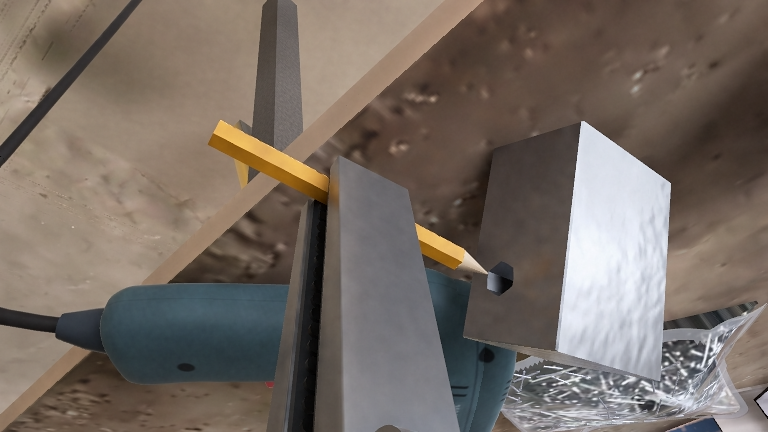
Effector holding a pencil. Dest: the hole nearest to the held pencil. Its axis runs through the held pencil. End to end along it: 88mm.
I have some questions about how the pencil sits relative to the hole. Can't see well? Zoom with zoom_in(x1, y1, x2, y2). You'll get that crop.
zoom_in(380, 190, 530, 340)
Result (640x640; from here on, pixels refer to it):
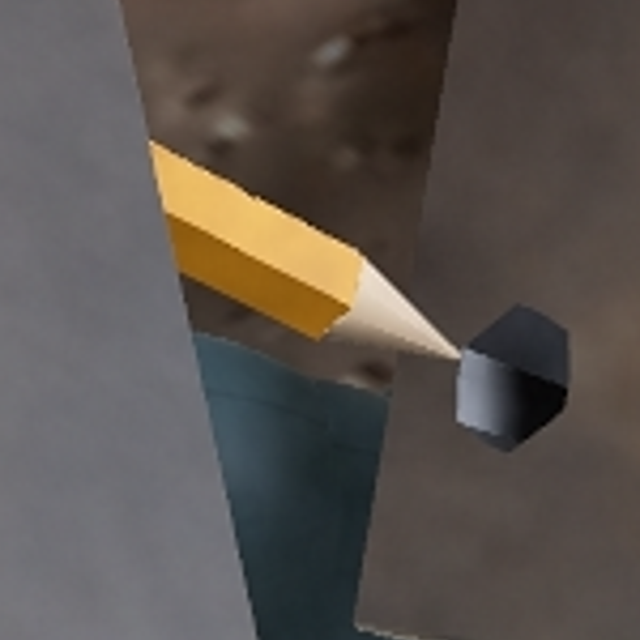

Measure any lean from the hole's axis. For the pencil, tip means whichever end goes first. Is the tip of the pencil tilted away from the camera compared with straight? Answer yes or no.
no

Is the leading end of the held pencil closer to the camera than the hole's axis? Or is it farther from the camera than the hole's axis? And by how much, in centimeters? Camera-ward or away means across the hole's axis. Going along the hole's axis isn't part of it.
Farther, 0.16 cm

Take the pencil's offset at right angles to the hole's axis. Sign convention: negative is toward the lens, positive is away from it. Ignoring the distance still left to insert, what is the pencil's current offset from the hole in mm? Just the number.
1.6

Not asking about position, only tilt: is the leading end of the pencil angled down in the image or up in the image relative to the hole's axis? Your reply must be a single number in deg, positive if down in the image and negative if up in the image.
6

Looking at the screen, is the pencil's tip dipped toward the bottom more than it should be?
Yes
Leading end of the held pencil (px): (457, 357)
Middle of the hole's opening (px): (512, 377)
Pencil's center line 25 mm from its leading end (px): (180, 213)
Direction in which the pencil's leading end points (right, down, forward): [0.83, 0.43, 0.35]
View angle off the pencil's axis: 55 deg
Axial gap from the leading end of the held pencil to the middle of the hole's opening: 0.42 cm
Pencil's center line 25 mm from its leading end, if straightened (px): (194, 257)
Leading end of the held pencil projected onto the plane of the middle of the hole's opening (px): (497, 372)
